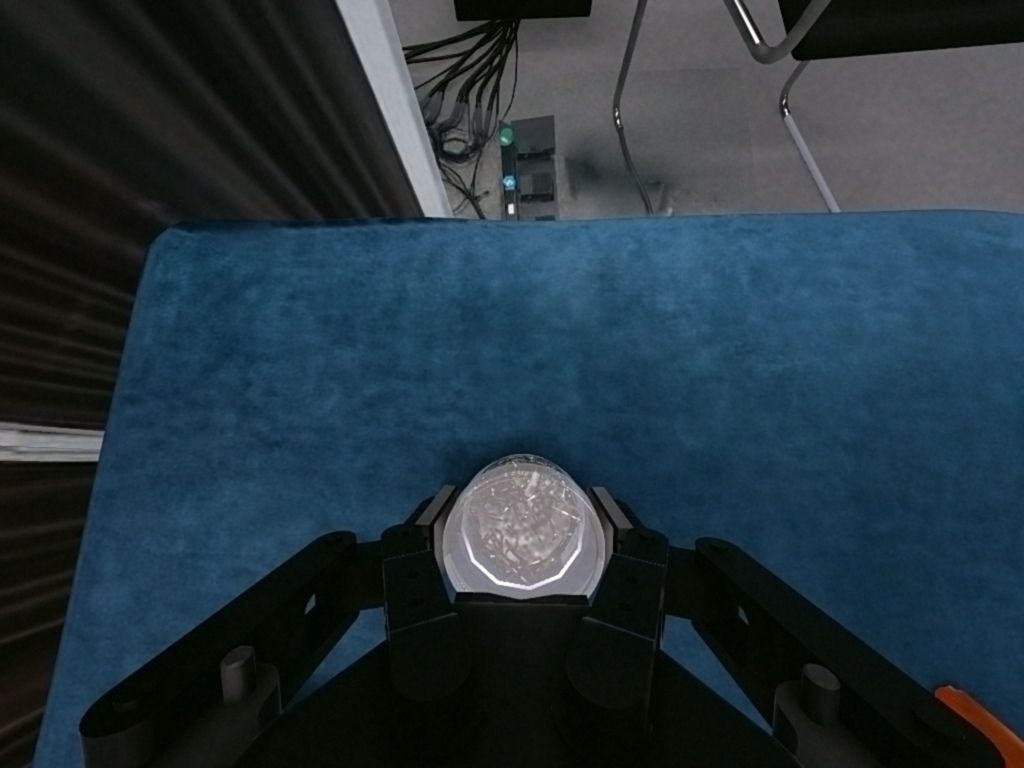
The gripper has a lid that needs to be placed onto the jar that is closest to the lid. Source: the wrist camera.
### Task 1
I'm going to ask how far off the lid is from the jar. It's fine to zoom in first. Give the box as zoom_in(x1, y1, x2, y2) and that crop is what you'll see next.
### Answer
zoom_in(400, 360, 700, 660)
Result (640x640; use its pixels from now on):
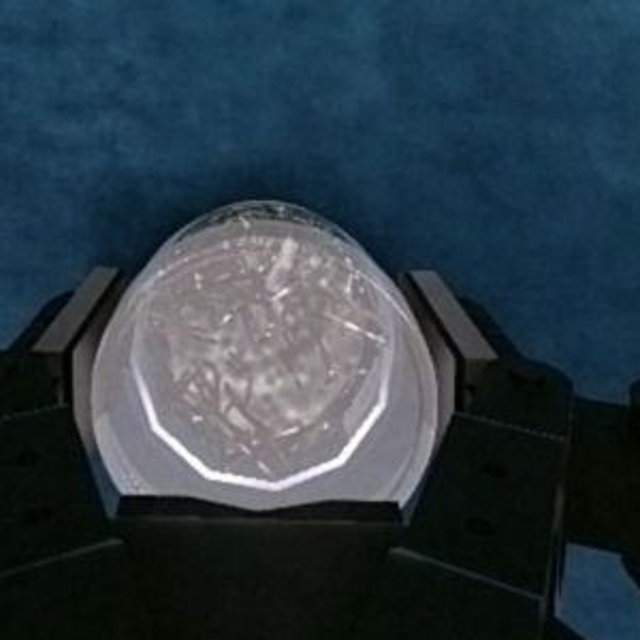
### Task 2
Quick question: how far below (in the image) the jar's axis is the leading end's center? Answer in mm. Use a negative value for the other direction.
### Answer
3.1
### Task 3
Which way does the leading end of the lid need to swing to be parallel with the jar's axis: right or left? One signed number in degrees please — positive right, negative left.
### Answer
-1
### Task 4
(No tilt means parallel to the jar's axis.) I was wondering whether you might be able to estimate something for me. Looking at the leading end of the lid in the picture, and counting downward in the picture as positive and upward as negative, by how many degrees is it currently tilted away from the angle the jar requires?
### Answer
-15°
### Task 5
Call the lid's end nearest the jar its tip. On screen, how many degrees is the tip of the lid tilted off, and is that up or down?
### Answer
15°, up
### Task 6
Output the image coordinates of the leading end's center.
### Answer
(263, 379)
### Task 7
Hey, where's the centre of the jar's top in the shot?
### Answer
(261, 346)
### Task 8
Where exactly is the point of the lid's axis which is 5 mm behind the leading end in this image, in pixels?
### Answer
(262, 394)
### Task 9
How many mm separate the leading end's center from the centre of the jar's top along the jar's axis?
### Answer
Can't tell exactly when looking along the axis: probably 9 to 25 mm. A side view would help.
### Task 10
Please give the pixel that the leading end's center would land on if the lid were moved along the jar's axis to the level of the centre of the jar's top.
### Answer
(263, 363)
